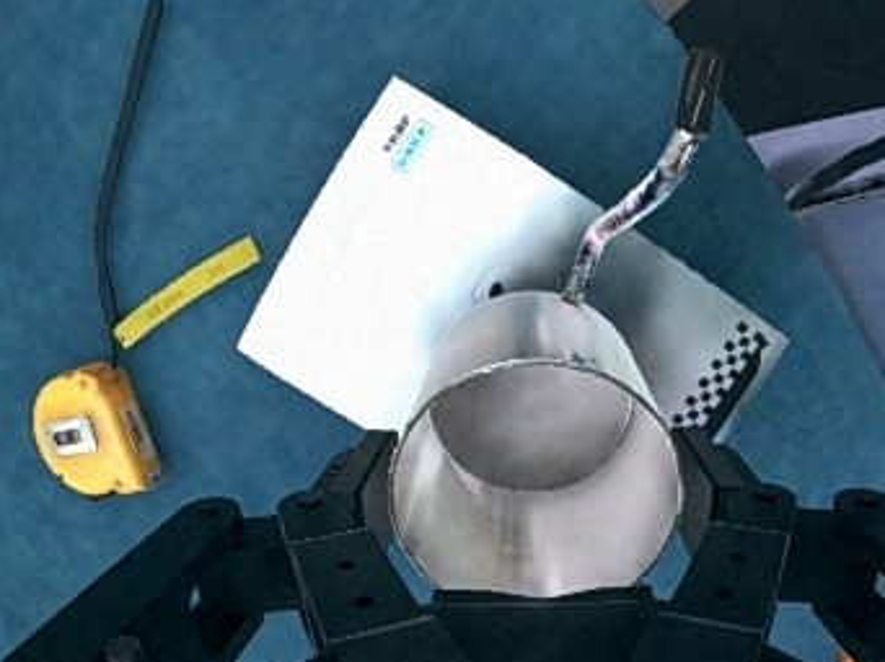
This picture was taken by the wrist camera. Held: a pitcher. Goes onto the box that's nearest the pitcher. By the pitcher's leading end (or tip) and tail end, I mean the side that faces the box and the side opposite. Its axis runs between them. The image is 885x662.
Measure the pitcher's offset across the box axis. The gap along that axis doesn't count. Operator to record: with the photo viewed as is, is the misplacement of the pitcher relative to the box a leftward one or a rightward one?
Rightward
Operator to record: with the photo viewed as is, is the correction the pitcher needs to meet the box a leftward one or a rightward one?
Leftward
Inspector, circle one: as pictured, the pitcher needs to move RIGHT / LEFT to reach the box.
Left
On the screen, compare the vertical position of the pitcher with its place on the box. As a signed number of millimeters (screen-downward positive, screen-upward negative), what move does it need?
-10.7 mm
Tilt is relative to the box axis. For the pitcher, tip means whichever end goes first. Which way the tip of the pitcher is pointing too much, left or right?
It points too much to the right.
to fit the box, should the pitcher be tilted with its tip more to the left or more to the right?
left
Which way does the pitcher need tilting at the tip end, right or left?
Left
